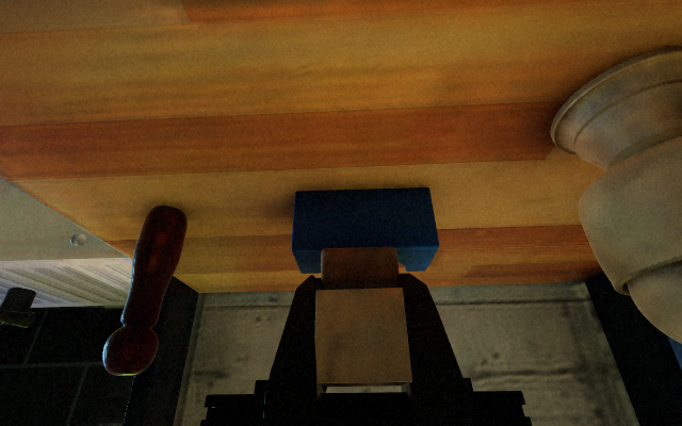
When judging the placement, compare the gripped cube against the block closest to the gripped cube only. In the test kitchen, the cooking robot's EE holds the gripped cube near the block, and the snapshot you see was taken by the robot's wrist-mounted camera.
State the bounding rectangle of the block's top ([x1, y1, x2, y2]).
[319, 280, 400, 302]

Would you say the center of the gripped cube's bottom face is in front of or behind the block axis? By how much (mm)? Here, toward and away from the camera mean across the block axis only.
9.8 mm in front

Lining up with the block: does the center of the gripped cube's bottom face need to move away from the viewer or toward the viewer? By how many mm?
9.8 mm away

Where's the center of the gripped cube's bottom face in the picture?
(359, 299)

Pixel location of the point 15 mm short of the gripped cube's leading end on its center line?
(361, 341)

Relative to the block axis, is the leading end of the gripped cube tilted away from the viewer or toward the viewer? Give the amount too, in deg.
0°

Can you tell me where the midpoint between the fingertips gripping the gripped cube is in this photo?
(359, 288)

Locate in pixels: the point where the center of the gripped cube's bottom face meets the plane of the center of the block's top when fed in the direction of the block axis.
(359, 285)

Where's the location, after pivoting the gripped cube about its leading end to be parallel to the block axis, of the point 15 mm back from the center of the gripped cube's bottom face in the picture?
(361, 341)

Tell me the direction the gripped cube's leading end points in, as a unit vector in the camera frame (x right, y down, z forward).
[-0.01, -0.87, 0.49]

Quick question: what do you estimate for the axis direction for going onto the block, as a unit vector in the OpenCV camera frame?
[-0.02, -0.87, 0.49]

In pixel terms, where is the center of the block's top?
(360, 292)

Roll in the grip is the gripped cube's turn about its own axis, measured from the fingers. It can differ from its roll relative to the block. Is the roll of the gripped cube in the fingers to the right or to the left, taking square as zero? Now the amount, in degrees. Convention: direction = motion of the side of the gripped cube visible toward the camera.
0°

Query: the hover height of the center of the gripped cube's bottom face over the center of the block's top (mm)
5.5

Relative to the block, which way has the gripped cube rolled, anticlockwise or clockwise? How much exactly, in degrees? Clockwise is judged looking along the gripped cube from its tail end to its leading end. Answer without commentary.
1° anticlockwise
